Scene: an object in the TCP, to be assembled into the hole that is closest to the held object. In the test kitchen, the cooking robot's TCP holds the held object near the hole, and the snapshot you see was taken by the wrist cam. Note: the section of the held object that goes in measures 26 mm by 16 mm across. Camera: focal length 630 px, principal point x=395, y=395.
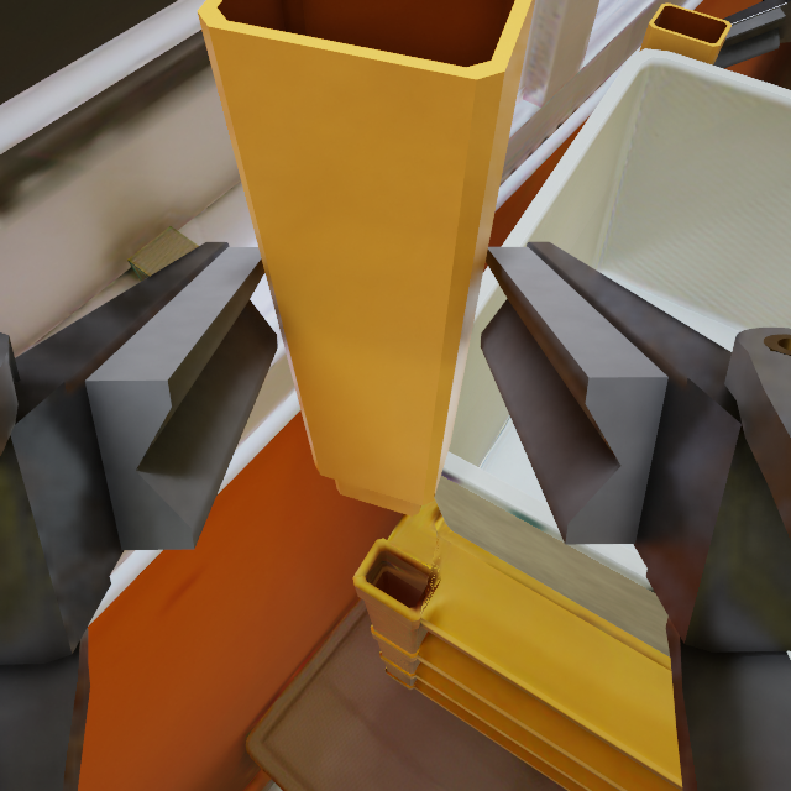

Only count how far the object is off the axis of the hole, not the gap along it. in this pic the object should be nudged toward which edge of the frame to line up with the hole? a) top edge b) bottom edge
b
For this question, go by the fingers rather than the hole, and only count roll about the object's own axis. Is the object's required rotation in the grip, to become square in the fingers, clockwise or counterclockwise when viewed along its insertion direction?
Counterclockwise
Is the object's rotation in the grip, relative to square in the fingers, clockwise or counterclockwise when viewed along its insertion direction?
Clockwise
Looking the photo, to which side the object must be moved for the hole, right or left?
Right
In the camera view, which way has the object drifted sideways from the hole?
To the left
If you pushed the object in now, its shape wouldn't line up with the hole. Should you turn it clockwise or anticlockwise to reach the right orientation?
Turn it clockwise.
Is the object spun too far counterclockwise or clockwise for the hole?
Counterclockwise
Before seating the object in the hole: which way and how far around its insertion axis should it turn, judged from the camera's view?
clockwise 14°
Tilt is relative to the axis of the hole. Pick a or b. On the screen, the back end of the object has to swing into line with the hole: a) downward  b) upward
a
